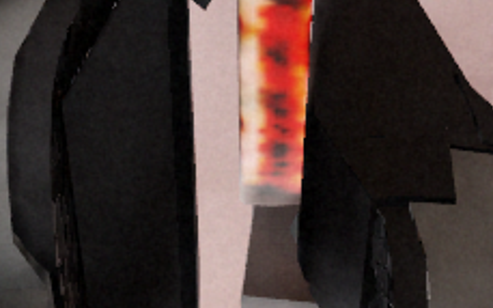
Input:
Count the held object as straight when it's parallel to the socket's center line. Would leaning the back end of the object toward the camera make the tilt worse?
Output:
No
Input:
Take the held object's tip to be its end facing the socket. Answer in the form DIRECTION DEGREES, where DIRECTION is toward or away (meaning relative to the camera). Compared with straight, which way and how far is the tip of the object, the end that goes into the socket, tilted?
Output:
toward 8
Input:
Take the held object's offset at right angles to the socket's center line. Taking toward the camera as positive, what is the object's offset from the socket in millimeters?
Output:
1.8 mm
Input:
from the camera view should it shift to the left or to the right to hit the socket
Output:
to the right
